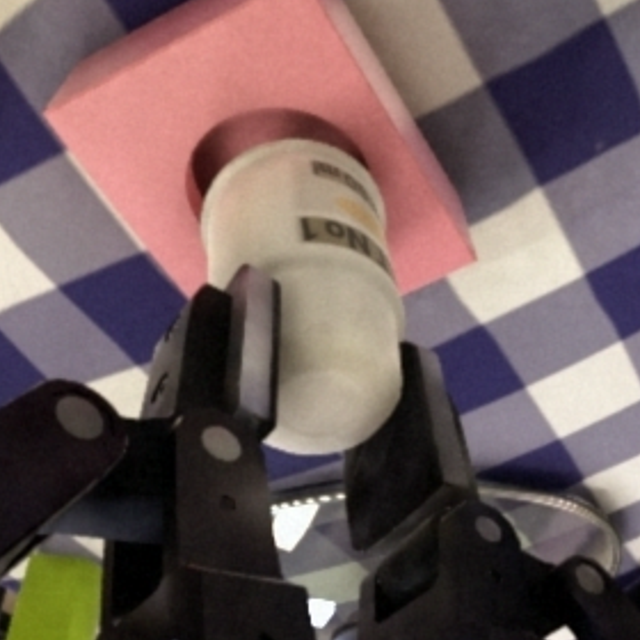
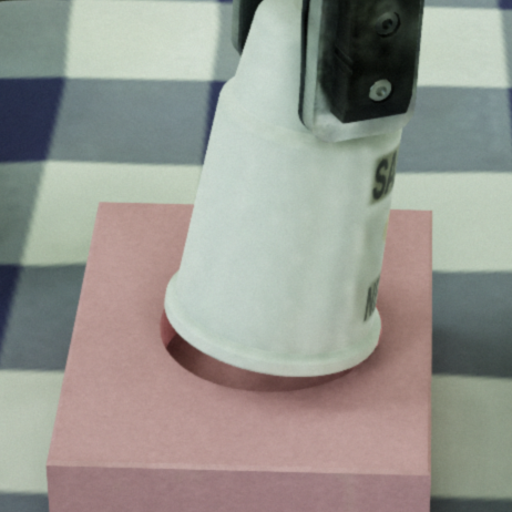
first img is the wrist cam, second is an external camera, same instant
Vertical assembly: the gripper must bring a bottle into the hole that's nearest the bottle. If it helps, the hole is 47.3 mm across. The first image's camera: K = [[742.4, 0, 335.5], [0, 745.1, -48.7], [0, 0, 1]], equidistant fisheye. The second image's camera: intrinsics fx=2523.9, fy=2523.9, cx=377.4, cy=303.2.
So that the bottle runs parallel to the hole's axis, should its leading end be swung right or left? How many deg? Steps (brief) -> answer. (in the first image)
Leading end at (293, 223)
50 mm back along its center line: (308, 335)
If it were straight, that would be at (286, 369)
The difference has a component of 19.2 px right
At about 5.28 px/mm, that's 19.2 / 5.28 = 3.6 mm
Its tail end leans asin(3.6 / 50) = 4° that way, so its leading end points left
So: 4 degrees right
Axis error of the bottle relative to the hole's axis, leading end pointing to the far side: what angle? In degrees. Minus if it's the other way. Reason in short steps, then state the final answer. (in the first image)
Leading end at (293, 223)
50 mm back along its center line: (308, 335)
If it were straight, that would be at (286, 369)
The difference has a component of 32.0 px to the near side
At about 3.5 px/mm, that's 32.0 / 3.5 = 9.1 mm
Its tail end leans asin(9.1 / 50) = 10° that way, so its leading end points to the far side
So: 10
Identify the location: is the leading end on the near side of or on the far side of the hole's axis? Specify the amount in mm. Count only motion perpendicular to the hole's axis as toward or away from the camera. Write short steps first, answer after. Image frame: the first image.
The first image: leading end at (293, 223), hole at (277, 190)
The second image: leading end at (271, 320), hole at (271, 324)
Let g be the gap along the axis, d the offset away from the first image's camera, and s the offset to the right in the first image
s ≈ 4.4 mm
In the first image it looks 8.0 mm out along the axis: 0.55 g + 0.83 d - 0.02 s = 8.0
In the second image it looks 0.8 mm out along the axis: 0.81 g - 0.47 d - 0.36 s = 0.8
Solving: g = 6.2 mm, d = 5.6 mm
So: 5.6 mm to the far side
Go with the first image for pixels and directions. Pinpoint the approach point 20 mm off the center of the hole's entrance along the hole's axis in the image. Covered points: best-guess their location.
(273, 237)
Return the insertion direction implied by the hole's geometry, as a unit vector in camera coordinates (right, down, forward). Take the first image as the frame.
[-0.02, -0.26, 0.96]
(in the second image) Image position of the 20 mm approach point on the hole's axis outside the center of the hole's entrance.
(270, 246)
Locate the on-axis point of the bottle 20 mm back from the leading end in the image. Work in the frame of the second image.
(287, 237)
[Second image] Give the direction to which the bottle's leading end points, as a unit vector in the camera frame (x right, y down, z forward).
[-0.18, 0.86, 0.48]
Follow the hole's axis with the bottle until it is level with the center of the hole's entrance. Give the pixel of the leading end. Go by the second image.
(271, 344)
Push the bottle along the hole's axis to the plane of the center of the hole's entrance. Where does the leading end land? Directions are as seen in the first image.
(293, 209)
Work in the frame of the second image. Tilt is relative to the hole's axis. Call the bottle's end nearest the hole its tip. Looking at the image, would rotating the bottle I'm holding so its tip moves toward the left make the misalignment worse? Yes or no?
Yes
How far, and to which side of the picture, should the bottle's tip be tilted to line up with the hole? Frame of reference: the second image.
10° to the right
